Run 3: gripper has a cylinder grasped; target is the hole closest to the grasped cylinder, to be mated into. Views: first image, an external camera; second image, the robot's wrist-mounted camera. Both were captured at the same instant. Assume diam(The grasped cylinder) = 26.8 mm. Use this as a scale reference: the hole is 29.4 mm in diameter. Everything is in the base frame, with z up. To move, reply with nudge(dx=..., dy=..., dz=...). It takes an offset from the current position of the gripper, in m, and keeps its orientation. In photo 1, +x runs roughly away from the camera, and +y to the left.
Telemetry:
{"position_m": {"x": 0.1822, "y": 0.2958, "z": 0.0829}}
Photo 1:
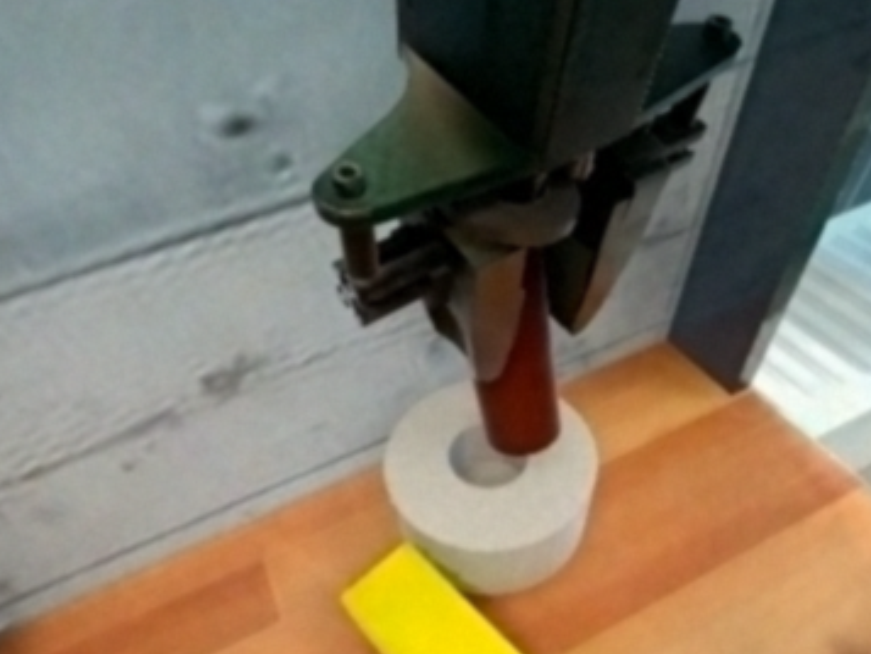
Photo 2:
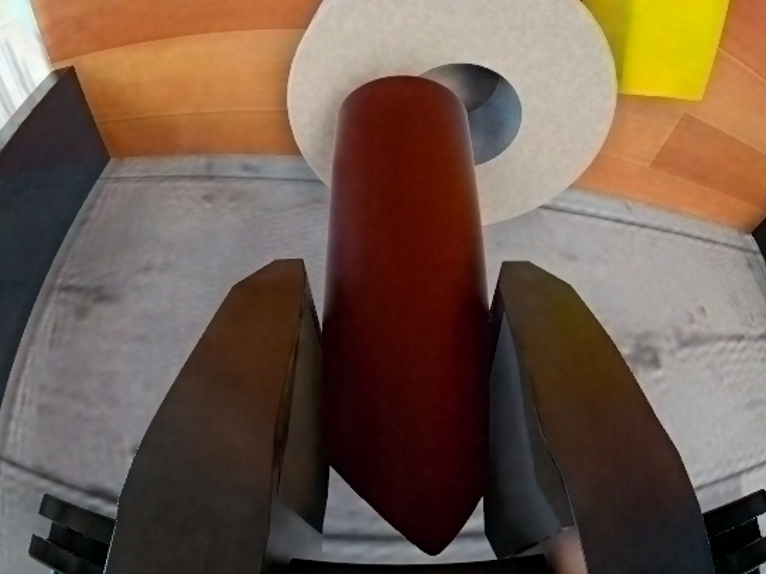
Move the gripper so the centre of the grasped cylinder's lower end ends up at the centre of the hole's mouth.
nudge(dx=-0.0058, dy=0.0122, dz=-0.0065)

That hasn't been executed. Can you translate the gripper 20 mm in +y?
nudge(dx=0.0000, dy=0.0200, dz=0.0000)
